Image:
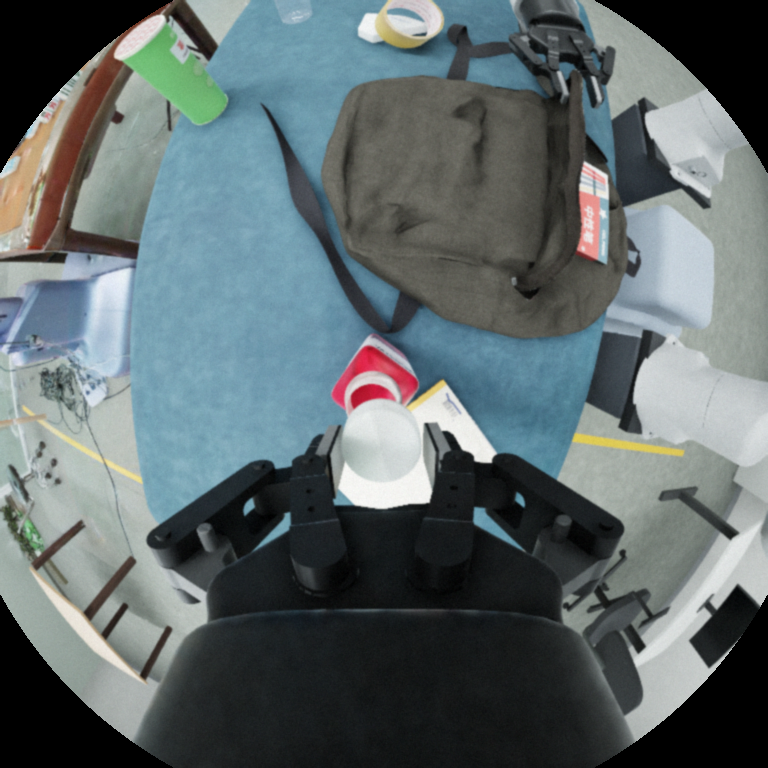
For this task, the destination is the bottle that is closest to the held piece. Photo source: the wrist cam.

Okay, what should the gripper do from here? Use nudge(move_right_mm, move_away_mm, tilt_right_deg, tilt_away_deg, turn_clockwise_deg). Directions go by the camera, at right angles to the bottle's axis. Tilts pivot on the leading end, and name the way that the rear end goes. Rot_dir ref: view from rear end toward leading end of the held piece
nudge(-6.1, -4.4, 1, 0, 0)
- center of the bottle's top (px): (372, 408)
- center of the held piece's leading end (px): (381, 434)
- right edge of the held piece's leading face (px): (419, 435)
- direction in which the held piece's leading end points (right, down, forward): [0.00, -0.23, 0.97]
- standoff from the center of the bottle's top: 31.4 mm
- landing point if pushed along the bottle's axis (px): (381, 415)
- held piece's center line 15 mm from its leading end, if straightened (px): (382, 446)
